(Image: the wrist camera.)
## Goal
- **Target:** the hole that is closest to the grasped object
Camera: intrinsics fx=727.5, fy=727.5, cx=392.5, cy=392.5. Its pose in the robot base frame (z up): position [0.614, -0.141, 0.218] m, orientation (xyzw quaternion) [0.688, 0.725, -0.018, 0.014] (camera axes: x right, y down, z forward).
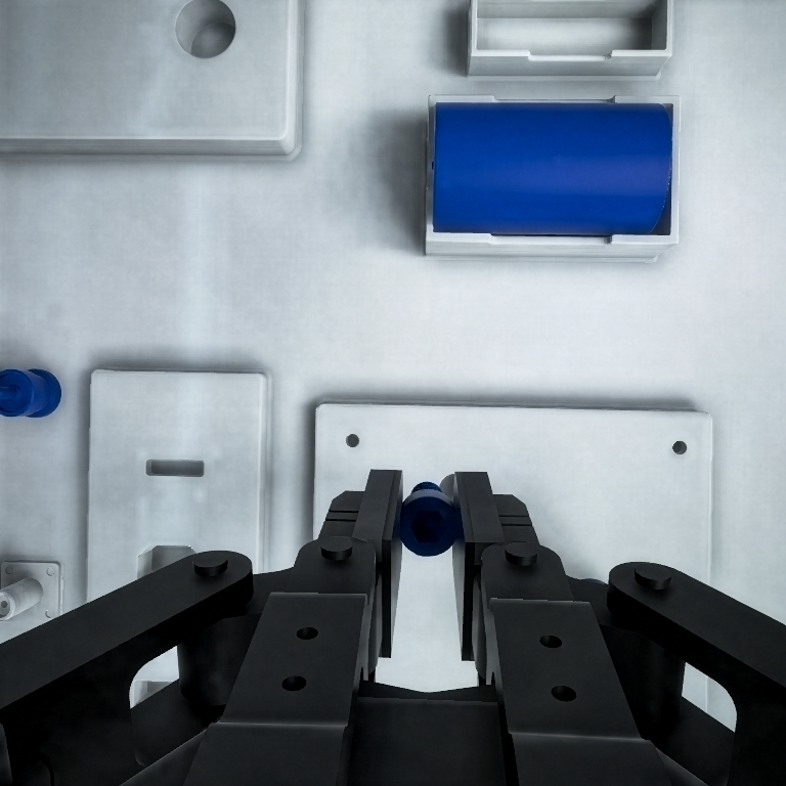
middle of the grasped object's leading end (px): (426, 497)
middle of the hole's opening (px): (454, 490)
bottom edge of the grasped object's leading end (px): (426, 514)
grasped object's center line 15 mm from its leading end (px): (427, 512)
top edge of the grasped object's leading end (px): (426, 481)
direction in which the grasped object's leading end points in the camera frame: [0.04, -0.07, 1.00]
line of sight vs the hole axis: 8°
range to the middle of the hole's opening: 20.5 cm
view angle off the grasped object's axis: 12°
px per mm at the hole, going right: 3.6
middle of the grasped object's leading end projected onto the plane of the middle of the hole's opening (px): (426, 484)
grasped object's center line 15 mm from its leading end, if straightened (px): (426, 507)
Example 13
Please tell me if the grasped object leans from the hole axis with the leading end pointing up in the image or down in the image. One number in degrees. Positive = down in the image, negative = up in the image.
-4
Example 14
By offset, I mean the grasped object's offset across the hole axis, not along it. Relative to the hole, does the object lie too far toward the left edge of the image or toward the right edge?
It lies too far toward the left edge.
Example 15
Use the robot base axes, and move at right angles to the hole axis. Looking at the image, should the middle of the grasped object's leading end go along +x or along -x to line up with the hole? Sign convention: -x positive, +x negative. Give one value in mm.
-1.0
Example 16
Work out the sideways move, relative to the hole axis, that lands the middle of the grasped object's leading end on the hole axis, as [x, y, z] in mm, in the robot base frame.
[1.0, 7.9, 0.0]
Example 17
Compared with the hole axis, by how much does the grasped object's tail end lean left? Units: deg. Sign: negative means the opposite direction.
-1
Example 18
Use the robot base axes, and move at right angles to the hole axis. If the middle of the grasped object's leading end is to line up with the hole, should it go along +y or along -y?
+y
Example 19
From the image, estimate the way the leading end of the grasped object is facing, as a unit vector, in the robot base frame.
[-0.07, -0.01, -1.00]
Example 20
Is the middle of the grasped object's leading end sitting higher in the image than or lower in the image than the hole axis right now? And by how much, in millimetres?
1.4 mm higher
